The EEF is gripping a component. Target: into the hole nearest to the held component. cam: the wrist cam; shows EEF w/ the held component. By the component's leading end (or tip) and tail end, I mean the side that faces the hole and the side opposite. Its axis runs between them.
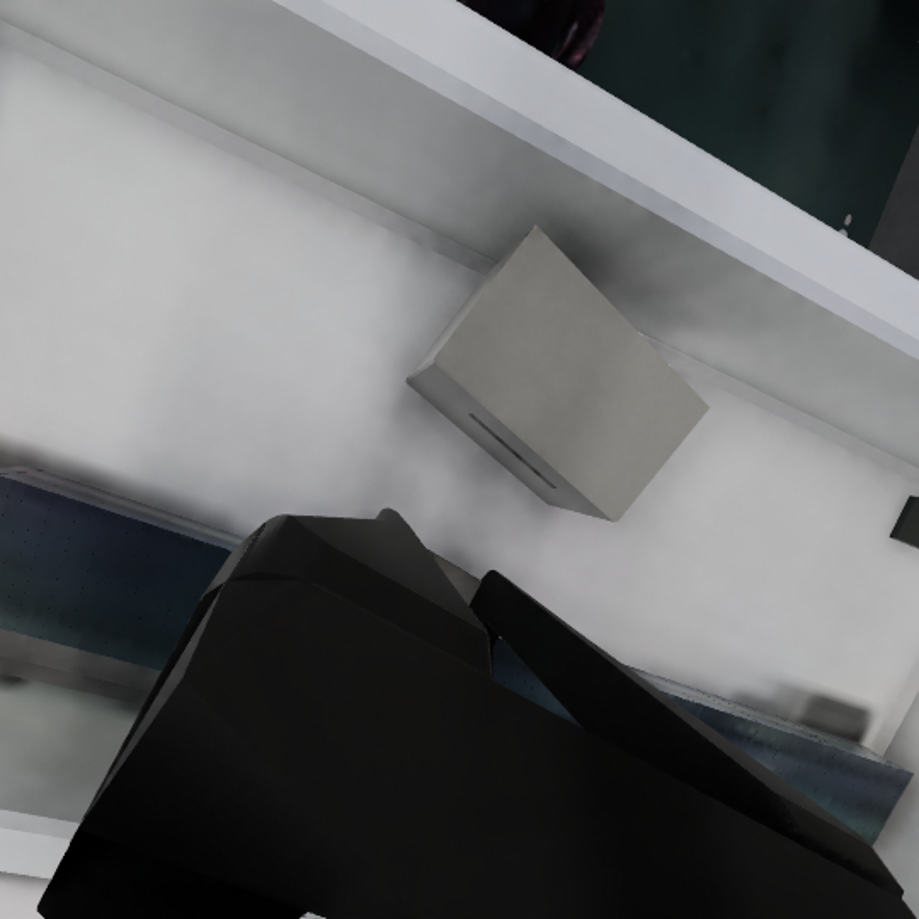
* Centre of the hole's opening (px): (513, 452)
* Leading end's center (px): (433, 552)
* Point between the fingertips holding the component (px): (429, 560)
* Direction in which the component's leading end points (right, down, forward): [0.50, -0.86, 0.07]
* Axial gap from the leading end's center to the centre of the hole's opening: 31 mm
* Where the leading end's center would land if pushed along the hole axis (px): (514, 449)

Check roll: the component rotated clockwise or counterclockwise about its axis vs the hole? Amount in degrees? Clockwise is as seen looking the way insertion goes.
Counterclockwise, 12°

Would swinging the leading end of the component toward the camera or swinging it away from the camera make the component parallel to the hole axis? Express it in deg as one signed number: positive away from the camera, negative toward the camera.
-7

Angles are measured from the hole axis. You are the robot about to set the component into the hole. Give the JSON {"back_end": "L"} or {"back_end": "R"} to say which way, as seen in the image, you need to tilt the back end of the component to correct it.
{"back_end": "L"}

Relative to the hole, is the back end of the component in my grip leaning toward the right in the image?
Yes
